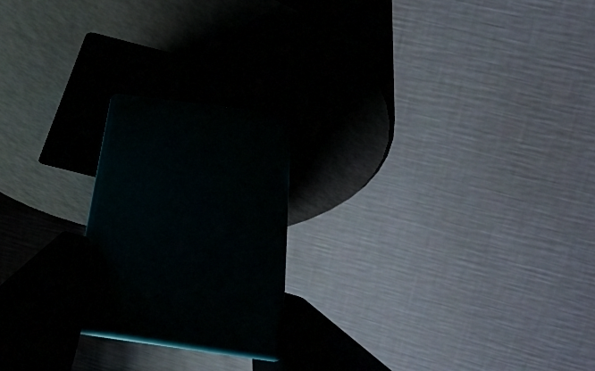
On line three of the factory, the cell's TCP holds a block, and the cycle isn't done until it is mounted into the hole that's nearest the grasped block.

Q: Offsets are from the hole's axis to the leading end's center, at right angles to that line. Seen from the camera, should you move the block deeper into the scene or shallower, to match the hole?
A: Shallower

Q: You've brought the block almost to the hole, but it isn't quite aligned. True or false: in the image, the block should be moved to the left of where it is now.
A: True

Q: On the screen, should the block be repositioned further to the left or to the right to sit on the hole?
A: It should be repositioned further to the left.

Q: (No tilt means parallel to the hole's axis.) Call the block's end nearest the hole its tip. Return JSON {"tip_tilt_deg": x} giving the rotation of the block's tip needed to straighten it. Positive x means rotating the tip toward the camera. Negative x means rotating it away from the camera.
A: {"tip_tilt_deg": 3.4}

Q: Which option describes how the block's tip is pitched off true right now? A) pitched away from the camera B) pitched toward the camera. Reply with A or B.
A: A

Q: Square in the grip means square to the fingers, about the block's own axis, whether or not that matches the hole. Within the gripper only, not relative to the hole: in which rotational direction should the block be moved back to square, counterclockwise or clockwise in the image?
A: Clockwise

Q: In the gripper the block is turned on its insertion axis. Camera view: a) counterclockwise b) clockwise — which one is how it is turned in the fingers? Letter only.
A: a

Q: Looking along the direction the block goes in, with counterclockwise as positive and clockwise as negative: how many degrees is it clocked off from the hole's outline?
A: 13.3°

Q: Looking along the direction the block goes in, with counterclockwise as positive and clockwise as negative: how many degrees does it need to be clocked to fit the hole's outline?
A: -13.3°
